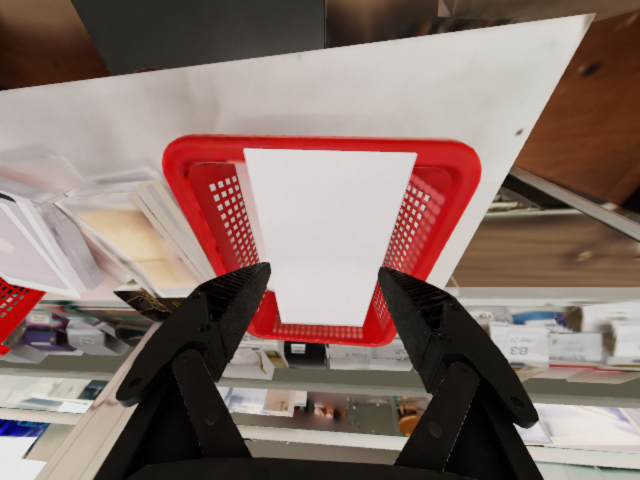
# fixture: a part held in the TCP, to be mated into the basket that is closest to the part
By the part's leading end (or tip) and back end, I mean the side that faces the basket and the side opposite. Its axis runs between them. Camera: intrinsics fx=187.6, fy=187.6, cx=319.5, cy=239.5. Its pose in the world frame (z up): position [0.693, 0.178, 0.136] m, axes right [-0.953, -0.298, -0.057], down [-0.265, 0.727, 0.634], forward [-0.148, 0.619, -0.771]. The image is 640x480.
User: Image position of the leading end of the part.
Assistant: (324, 268)

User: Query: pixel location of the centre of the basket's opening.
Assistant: (315, 286)

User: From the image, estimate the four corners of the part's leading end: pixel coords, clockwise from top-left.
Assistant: (244, 148), (416, 152), (362, 324), (281, 321)

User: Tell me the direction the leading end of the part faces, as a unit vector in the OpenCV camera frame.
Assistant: [0.03, -0.62, 0.78]

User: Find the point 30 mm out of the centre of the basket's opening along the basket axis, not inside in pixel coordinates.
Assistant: (312, 317)

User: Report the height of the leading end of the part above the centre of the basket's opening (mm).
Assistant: 4.4

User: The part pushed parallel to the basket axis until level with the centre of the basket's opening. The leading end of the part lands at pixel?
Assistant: (324, 264)

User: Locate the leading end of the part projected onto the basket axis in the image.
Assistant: (315, 290)

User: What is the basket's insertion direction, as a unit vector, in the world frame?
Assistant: [0.00, 0.00, -1.00]

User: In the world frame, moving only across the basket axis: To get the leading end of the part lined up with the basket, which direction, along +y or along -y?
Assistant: +y

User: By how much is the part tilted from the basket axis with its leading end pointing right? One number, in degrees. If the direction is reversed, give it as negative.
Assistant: -1

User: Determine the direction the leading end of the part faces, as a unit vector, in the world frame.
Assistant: [0.02, 0.02, -1.00]

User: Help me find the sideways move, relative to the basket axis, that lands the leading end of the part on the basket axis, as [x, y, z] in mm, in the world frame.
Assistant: [-1.6, 31.1, 0.0]

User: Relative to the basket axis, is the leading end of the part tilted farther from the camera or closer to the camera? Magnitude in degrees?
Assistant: 1° farther

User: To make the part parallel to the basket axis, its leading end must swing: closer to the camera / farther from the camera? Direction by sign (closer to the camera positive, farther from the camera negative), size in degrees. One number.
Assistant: 1

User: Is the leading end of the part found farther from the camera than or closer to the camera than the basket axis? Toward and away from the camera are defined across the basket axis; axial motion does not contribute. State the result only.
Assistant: closer

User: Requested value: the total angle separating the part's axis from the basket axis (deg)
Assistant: 2
